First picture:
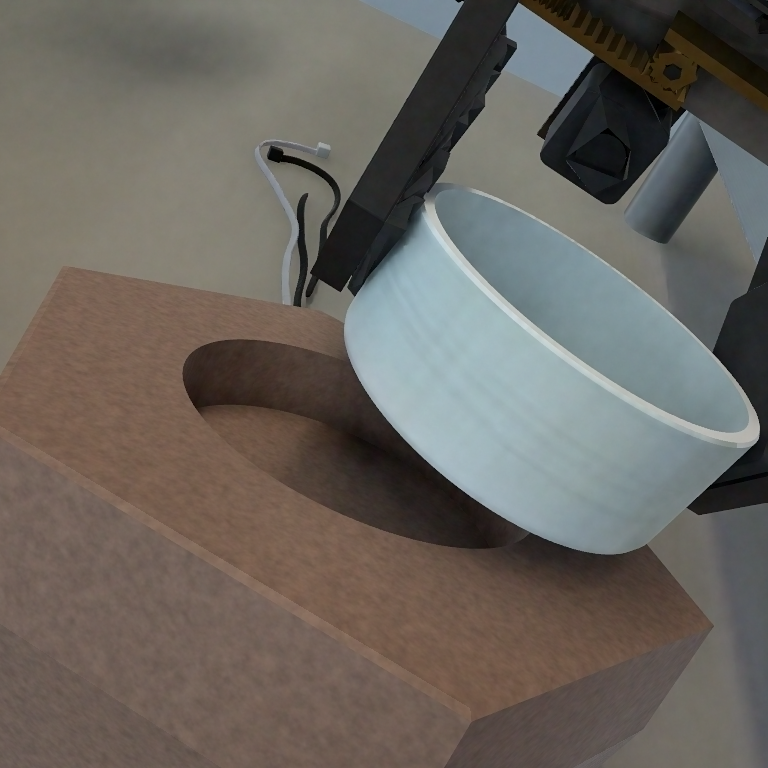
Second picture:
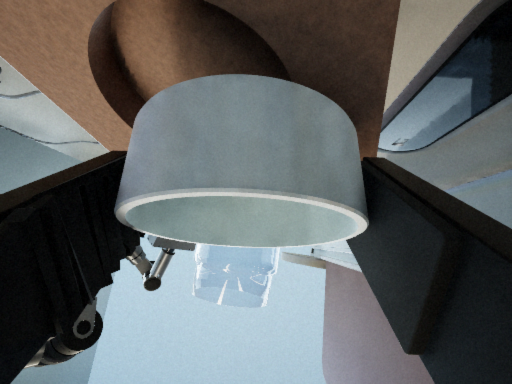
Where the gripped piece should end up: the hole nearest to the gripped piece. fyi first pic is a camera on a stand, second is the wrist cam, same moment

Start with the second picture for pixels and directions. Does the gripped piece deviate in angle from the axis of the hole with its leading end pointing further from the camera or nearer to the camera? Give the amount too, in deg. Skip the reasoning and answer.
Nearer, 6°

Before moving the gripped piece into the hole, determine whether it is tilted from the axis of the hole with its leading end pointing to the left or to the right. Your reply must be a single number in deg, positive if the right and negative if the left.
-11

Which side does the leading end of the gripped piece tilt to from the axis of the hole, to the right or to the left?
Left
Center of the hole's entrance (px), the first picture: [365, 430]
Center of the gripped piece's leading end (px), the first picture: [500, 413]
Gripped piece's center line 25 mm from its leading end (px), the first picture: [583, 308]
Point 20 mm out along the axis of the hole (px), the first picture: [409, 338]
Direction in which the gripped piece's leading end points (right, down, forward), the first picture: [-0.51, 0.74, 0.44]
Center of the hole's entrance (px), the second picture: [196, 107]
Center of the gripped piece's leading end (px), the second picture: [246, 149]
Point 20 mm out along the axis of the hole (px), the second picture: [178, 150]
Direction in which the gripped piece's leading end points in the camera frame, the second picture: [0.03, -0.94, 0.34]
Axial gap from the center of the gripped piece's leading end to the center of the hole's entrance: 14 mm
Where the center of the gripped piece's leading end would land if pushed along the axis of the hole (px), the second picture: [254, 118]
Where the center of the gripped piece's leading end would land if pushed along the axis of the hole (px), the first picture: [466, 477]
